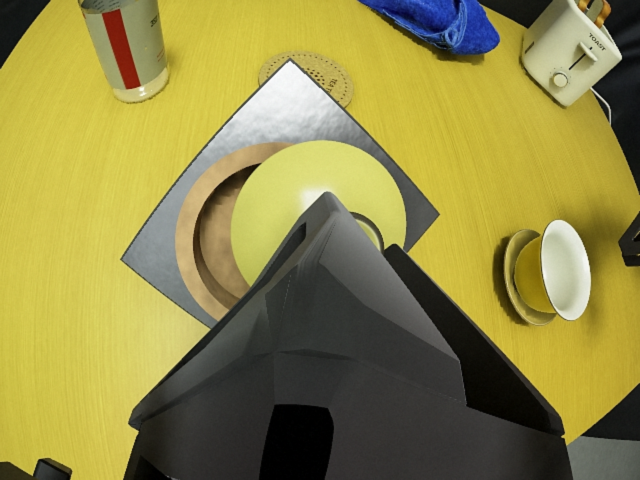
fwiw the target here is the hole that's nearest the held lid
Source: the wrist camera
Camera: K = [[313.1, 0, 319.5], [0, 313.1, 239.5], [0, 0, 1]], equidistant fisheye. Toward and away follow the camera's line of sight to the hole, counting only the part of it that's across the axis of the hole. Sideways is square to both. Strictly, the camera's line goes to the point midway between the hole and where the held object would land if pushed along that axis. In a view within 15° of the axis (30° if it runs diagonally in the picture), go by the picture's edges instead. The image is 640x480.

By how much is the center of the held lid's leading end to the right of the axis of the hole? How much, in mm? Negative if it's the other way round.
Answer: 20

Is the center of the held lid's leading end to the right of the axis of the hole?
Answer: Yes

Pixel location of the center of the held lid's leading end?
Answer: (322,232)

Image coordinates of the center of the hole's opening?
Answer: (277,247)

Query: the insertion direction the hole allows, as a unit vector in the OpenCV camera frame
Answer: [-0.21, -0.24, 0.95]

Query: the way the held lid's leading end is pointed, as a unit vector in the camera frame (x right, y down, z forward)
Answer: [-0.21, -0.24, 0.95]

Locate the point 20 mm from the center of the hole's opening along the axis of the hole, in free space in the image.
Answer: (281,261)

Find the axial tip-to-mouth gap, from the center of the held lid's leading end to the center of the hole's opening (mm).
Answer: 13 mm

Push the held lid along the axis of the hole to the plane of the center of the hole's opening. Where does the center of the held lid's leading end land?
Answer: (316,226)
